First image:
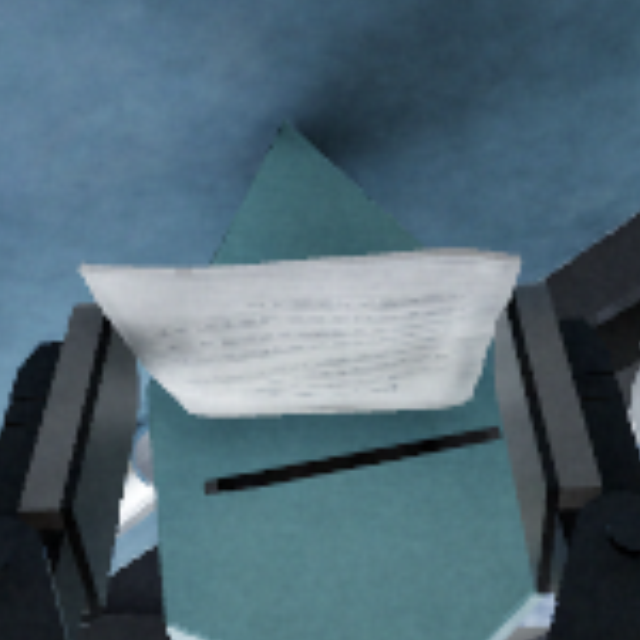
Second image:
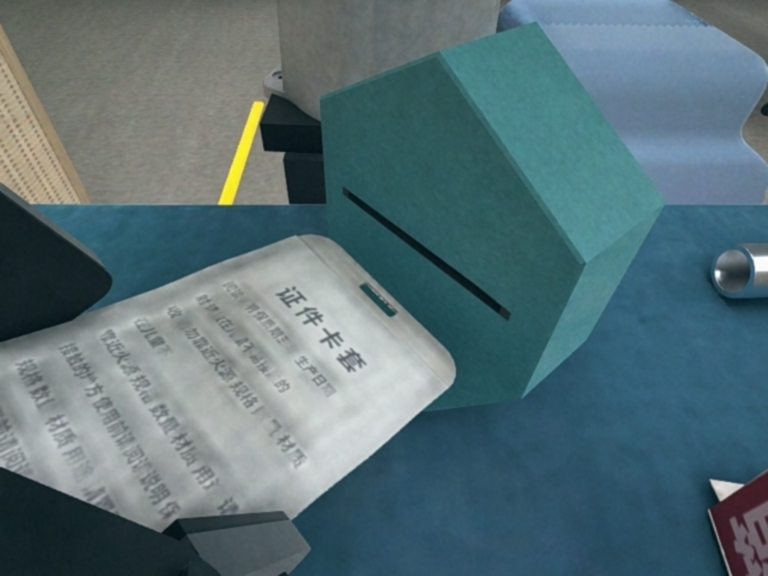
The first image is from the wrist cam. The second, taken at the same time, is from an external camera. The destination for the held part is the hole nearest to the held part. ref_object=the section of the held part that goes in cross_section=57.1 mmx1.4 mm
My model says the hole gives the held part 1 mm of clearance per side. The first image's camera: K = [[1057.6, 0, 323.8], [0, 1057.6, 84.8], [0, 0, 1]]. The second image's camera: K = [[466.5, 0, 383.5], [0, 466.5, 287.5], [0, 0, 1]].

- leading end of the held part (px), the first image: (329, 410)
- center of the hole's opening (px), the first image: (355, 460)
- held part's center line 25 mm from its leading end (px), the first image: (323, 384)
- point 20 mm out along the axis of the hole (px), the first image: (358, 424)
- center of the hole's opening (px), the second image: (415, 244)
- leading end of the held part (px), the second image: (388, 293)
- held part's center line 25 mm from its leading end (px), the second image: (314, 333)
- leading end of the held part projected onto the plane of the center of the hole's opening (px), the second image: (424, 271)
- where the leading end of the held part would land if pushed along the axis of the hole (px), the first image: (328, 435)

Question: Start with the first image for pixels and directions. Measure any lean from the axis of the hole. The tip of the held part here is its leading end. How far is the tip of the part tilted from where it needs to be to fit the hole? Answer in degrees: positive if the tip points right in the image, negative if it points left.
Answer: +2°

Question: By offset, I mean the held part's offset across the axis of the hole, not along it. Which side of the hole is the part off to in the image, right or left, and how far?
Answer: Left, 6 mm

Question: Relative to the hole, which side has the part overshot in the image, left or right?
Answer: Left

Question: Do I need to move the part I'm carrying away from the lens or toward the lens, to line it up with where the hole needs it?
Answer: I need to move it toward the lens.

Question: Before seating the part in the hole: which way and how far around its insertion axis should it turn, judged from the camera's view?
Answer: counterclockwise 9°

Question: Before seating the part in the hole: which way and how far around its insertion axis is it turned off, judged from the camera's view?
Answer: clockwise 9°

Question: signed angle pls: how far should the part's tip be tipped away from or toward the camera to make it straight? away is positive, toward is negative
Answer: -12°
